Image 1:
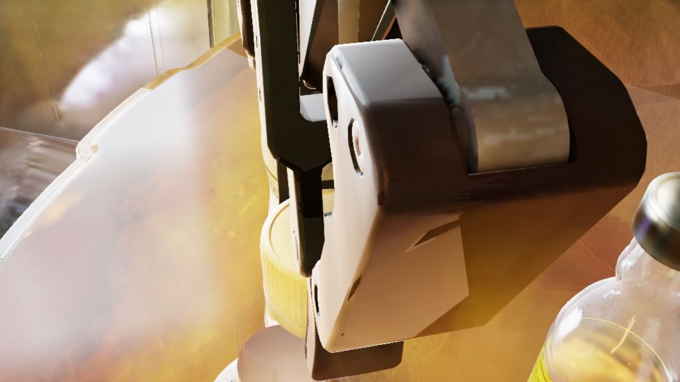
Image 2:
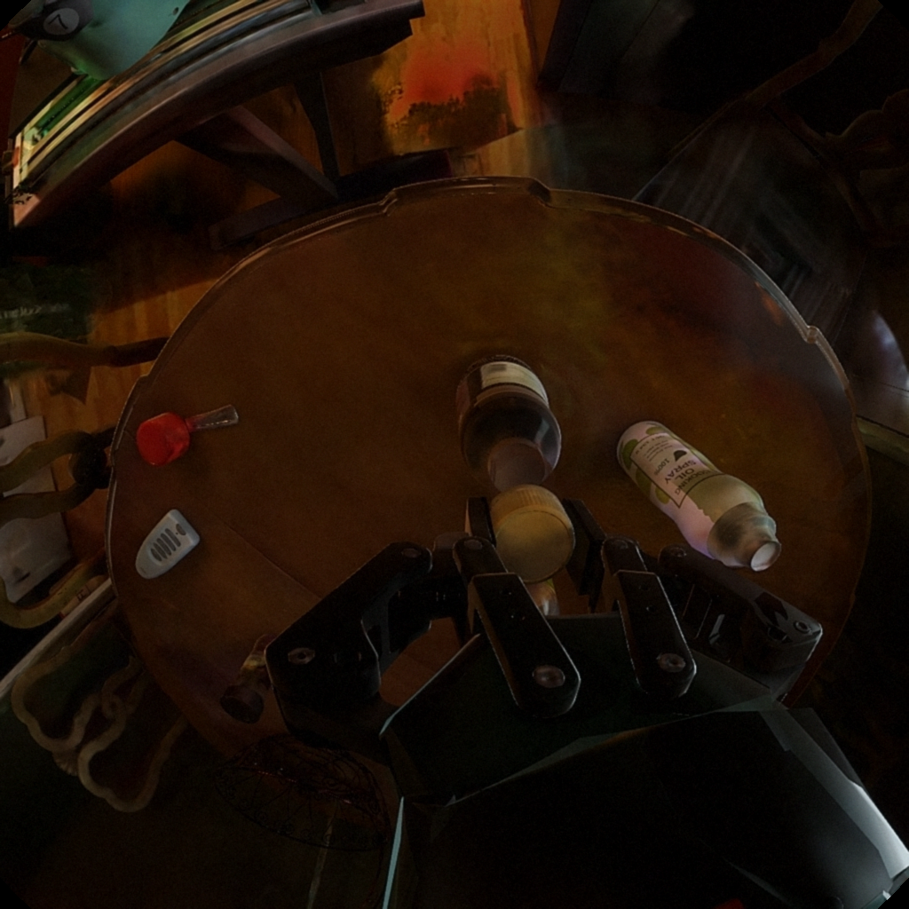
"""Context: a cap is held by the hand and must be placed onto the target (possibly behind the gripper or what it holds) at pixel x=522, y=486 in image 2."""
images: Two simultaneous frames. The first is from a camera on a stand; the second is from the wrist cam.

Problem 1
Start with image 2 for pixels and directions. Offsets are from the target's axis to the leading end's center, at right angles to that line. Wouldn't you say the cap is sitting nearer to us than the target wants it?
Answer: No
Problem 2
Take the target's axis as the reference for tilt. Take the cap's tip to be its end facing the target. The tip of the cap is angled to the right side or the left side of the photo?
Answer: It is angled to the left side.
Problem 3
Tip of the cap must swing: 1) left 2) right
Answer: 2
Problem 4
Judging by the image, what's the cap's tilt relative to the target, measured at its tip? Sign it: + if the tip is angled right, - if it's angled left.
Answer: -3°
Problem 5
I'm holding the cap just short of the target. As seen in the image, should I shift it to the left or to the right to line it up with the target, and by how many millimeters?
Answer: To the right, 3 mm
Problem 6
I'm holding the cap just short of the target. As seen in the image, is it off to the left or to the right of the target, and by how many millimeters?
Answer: To the left, 3 mm
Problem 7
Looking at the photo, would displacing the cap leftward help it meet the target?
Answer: No
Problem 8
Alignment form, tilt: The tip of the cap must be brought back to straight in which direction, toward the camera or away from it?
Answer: The tip must be brought back 2° toward the camera.
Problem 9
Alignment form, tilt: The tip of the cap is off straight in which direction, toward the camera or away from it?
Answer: The tip is off straight by 2° away from the camera.
